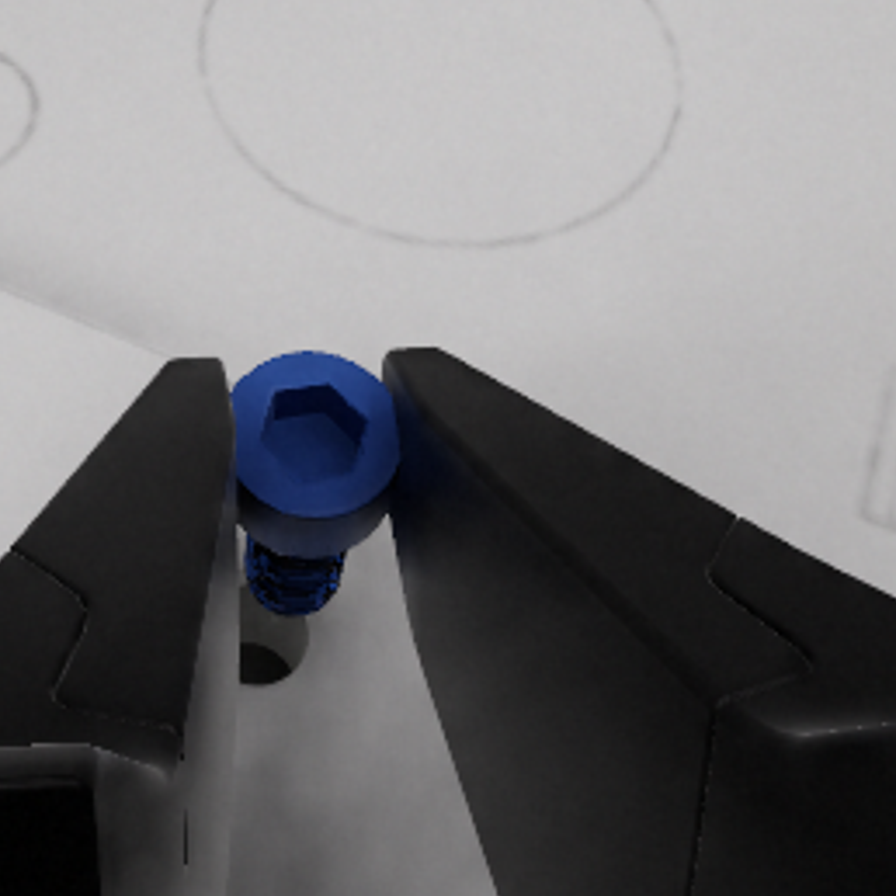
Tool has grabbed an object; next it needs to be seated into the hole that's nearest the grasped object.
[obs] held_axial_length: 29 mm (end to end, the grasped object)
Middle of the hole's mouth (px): (255, 633)
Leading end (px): (292, 569)
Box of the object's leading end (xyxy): [243, 523, 340, 616]
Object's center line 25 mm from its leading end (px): (309, 450)
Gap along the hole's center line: 6 mm
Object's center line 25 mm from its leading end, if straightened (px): (314, 427)
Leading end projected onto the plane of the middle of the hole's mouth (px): (288, 594)
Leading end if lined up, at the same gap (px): (258, 609)
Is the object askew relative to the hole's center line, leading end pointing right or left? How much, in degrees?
0 degrees
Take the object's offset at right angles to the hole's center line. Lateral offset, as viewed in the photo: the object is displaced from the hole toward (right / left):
Right
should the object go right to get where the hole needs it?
no
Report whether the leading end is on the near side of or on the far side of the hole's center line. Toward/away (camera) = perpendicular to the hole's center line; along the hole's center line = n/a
Far side
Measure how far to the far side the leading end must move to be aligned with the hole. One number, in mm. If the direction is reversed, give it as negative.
-4
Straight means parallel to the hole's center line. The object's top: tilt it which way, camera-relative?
Away from the camera.
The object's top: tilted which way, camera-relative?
Toward the camera.
